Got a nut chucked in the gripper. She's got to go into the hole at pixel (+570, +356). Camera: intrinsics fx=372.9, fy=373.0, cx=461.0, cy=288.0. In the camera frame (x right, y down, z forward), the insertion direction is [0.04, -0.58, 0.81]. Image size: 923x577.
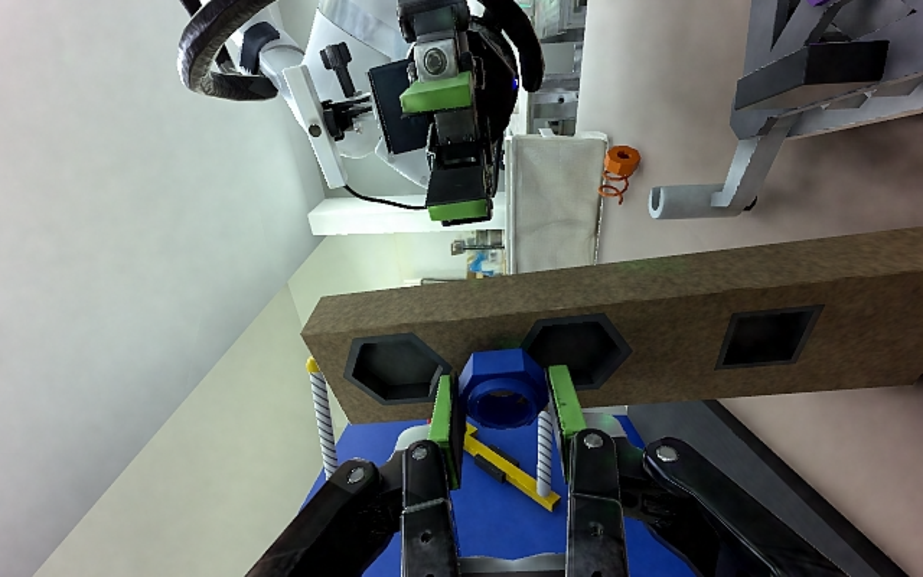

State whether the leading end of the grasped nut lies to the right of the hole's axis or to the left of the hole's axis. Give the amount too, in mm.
left, 31 mm
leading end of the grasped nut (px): (501, 378)
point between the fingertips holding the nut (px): (503, 388)
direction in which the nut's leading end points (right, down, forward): [0.04, -0.57, 0.82]
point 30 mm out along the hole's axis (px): (586, 415)
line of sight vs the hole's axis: 47 degrees
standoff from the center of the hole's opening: 11 mm
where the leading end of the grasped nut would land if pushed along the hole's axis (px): (500, 359)
